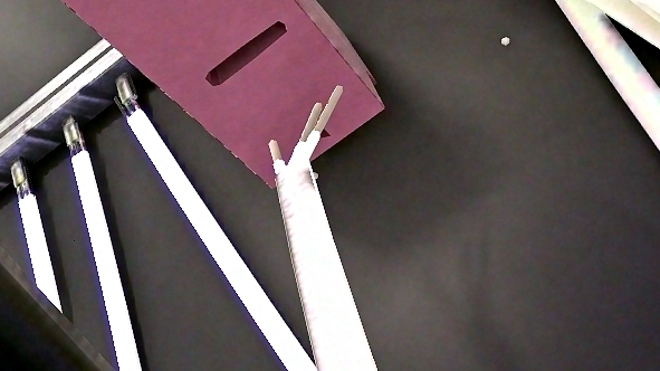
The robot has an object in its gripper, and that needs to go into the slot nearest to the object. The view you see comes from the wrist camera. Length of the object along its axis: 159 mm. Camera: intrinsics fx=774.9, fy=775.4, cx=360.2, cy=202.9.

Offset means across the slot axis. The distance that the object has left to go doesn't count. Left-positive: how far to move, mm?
8.9 mm
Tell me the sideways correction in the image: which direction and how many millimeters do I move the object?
Left, 8.9 mm
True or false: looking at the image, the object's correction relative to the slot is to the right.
False
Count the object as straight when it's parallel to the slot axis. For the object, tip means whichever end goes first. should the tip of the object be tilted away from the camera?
no
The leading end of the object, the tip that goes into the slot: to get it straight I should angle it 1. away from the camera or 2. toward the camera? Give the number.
2
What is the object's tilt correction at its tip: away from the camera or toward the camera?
The tip needs 14° toward the camera.
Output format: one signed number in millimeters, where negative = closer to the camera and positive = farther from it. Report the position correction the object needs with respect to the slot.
-7.0
